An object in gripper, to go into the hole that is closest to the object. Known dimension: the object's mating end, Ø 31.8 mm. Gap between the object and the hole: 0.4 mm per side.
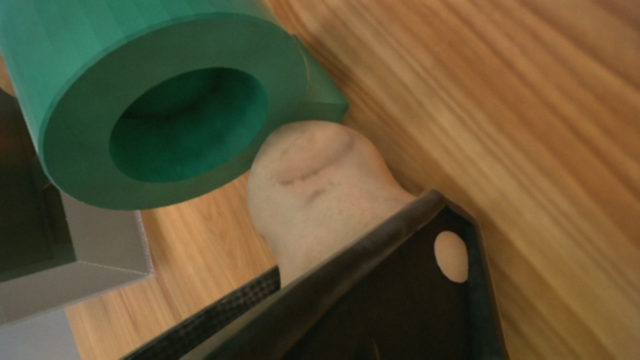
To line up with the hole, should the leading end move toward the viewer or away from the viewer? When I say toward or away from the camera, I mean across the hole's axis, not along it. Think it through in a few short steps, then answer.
Leading end at (280, 131), hole at (195, 131)
Gap along the axis ≈ 1.4 mm
Pushed straight in, it lands at (277, 127)
Its miss has a component of 37.6 px away from the viewer
Scale that way ≈ 2.55 px/mm
Offset = 37.6 / 2.55 = 14.7 mm
So: toward
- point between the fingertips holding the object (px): (352, 211)
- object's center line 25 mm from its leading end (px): (334, 218)
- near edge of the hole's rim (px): (156, 84)
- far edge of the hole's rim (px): (223, 163)
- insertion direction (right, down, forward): [-0.52, -0.77, 0.37]
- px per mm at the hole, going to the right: 5.0
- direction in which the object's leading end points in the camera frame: [-0.51, -0.79, 0.35]
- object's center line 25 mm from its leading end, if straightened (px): (336, 216)
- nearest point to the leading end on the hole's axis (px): (198, 136)
